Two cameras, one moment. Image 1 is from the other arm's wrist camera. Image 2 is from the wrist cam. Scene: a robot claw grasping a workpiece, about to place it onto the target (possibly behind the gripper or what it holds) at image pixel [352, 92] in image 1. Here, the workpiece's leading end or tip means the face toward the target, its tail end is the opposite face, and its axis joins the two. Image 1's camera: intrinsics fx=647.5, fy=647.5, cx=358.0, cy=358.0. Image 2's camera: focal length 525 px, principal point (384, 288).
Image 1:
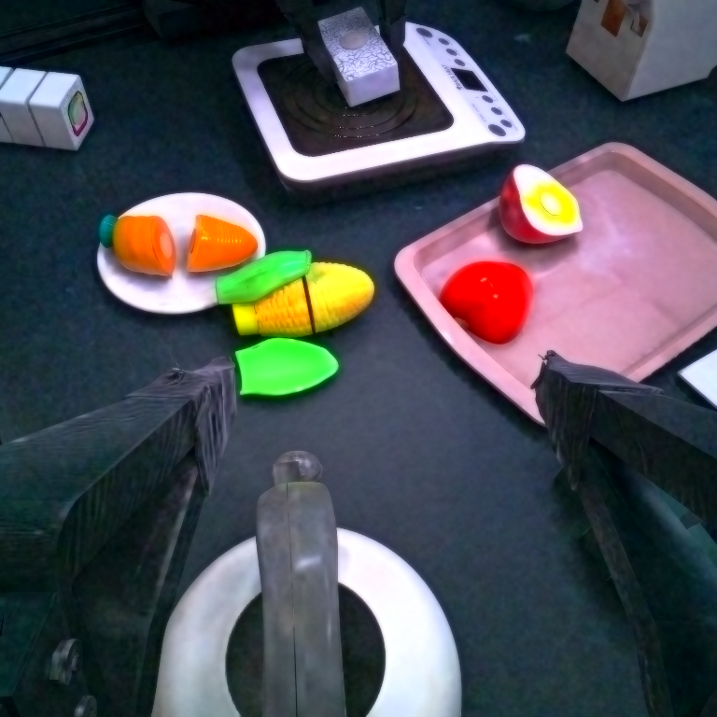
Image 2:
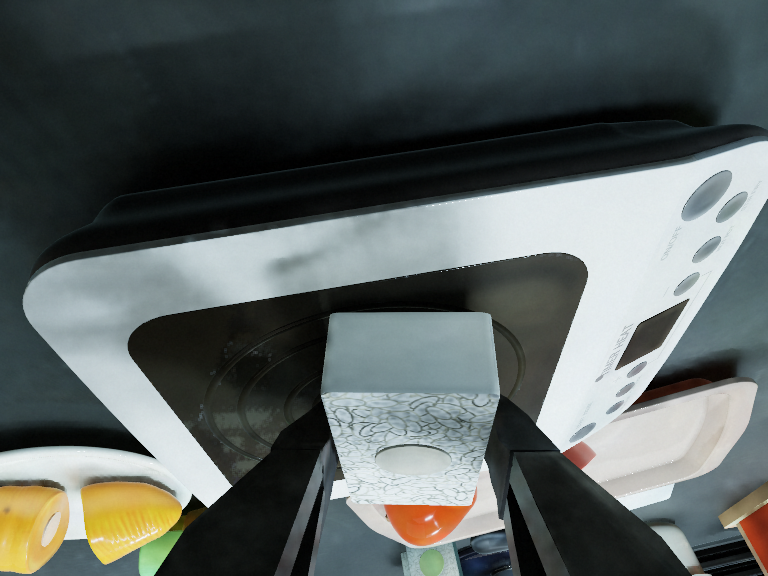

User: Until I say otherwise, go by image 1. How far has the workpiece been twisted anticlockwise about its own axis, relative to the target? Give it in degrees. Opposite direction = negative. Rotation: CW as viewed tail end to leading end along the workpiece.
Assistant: -1

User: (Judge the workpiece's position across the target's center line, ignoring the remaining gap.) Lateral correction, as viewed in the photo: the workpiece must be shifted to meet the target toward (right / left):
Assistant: Left

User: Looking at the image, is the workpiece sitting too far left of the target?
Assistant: No

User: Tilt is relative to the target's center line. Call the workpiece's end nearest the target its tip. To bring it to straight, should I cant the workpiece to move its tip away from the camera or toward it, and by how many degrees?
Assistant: Tip toward the camera, 5°

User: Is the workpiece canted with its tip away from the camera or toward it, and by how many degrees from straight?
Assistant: Tip away from the camera, 5°

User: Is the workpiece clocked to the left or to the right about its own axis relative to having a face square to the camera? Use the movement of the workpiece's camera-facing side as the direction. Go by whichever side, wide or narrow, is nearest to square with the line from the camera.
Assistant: right

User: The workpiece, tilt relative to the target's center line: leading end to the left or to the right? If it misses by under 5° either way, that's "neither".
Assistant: right

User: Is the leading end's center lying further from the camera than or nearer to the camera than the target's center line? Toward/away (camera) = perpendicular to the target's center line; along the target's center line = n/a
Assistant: further

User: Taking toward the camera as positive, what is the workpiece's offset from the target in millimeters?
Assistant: -19.0 mm
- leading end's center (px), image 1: (358, 68)
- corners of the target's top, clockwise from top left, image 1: (223, 48), (405, 19), (494, 140), (284, 184)
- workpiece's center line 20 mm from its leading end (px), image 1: (354, 43)
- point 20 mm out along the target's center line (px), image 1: (353, 65)
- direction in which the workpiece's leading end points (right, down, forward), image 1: [0.13, 0.49, 0.86]
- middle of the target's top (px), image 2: (376, 403)
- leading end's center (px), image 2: (410, 388)
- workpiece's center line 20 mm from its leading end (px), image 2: (410, 458)
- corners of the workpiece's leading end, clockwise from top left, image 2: (329, 311), (491, 311), (467, 441), (356, 439)
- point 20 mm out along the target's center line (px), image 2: (387, 466)
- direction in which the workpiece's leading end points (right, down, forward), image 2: [0.03, -0.77, 0.63]
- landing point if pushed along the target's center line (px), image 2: (406, 370)
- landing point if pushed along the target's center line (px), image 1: (357, 76)
